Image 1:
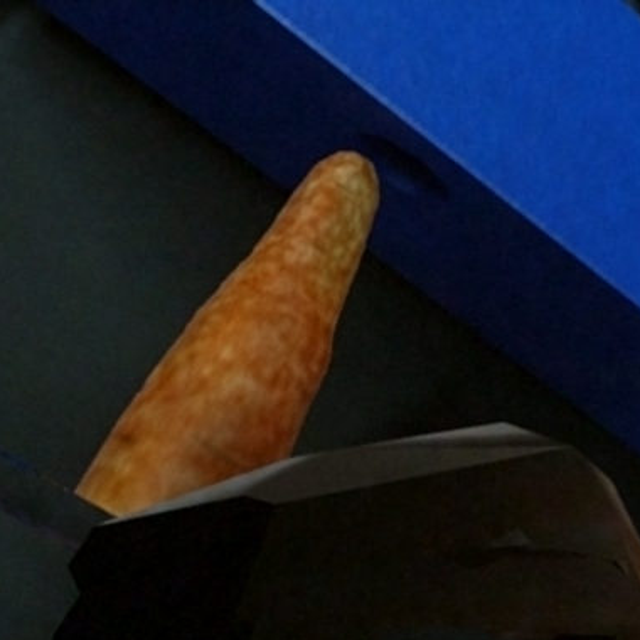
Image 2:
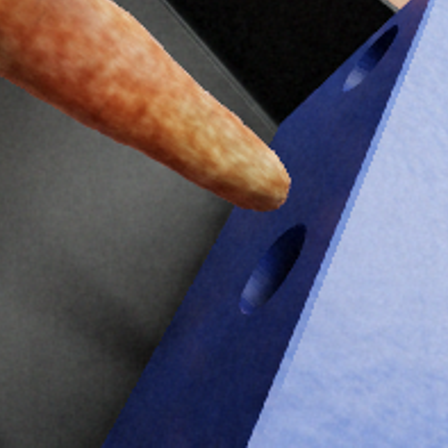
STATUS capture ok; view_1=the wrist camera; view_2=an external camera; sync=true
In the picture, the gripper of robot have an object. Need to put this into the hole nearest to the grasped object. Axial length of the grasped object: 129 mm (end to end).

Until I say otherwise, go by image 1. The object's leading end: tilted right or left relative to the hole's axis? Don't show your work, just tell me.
left
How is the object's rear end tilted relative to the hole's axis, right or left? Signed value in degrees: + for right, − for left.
5.1
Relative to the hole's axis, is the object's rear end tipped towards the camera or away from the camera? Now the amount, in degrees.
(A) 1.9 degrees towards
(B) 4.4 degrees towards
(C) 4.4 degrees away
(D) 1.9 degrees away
B
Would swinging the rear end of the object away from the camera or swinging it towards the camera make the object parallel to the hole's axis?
away
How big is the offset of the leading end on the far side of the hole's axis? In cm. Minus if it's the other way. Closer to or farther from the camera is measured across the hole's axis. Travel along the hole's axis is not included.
-0.67
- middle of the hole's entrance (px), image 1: [399, 168]
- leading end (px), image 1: [361, 154]
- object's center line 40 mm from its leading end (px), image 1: [199, 467]
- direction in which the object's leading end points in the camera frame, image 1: [0.46, -0.89, 0.09]
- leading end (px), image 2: [286, 201]
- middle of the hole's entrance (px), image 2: [271, 268]
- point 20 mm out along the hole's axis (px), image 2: [135, 165]
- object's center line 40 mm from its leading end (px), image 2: [29, 23]
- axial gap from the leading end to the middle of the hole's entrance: 0.32 cm
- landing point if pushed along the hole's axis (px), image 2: [311, 218]
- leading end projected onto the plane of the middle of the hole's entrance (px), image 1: [376, 131]
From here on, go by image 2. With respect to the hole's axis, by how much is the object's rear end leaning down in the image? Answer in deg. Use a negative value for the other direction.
0.4
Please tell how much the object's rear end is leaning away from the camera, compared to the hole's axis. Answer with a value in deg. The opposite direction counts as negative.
-6.8
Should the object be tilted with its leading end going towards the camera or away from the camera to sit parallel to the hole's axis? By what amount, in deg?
towards, 6.8 degrees
